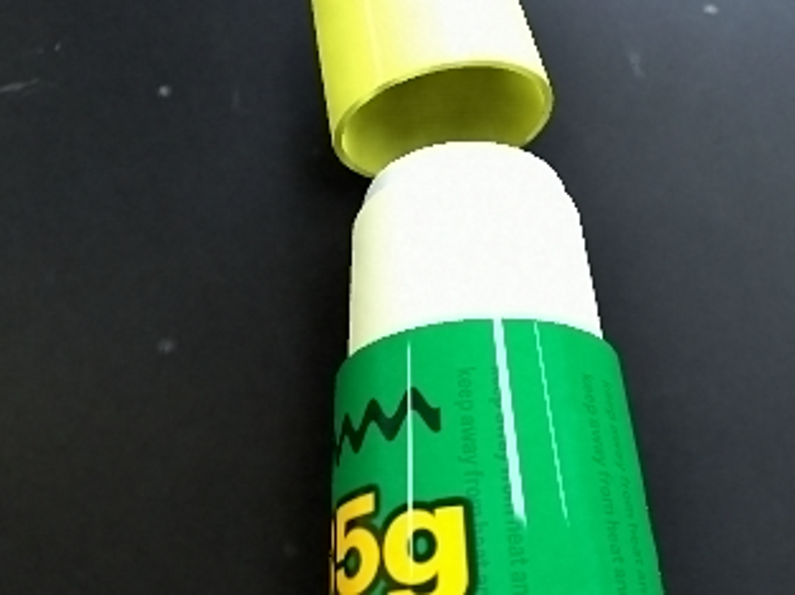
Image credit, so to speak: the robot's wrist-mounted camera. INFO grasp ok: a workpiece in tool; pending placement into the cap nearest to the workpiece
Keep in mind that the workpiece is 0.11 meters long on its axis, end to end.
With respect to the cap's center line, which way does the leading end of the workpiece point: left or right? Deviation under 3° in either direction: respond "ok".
Right
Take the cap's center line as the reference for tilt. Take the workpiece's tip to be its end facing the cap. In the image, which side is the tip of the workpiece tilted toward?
Right
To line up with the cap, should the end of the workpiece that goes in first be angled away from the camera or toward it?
toward
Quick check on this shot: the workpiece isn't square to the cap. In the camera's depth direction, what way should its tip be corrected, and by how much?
Toward the camera, 13.3°
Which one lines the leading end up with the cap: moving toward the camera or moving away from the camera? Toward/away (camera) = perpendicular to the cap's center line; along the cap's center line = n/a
Away
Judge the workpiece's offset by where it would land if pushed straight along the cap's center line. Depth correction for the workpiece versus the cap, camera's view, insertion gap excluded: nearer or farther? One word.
farther
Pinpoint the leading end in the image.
(464, 204)
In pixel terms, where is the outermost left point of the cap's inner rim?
(344, 152)
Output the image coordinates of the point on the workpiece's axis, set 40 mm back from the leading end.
(489, 513)
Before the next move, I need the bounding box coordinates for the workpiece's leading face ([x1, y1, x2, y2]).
[363, 138, 564, 259]
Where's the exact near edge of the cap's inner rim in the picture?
(430, 72)
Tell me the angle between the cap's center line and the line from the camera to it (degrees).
59.6°
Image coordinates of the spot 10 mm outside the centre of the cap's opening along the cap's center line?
(462, 192)
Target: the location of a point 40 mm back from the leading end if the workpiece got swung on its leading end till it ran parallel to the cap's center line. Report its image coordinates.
(554, 516)
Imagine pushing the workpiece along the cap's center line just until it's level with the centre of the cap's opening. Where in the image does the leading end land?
(442, 120)
